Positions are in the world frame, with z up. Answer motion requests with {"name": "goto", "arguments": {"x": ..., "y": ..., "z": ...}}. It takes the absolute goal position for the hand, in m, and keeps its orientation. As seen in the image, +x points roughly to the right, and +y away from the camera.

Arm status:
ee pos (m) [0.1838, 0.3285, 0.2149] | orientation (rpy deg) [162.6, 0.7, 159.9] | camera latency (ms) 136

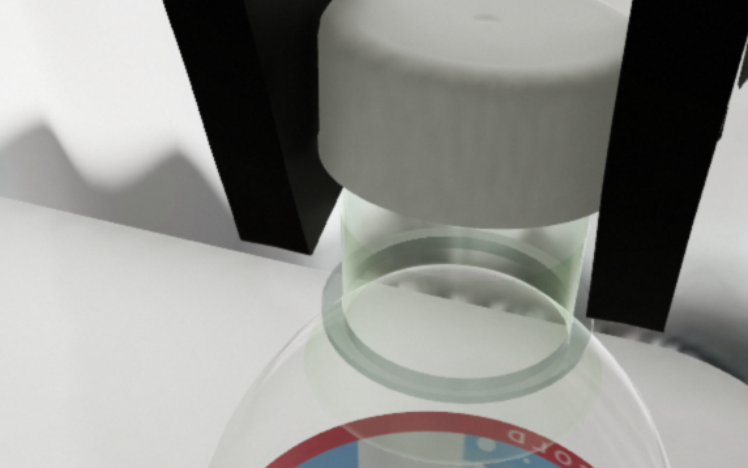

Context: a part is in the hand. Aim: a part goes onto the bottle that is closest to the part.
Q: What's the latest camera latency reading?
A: 136 ms
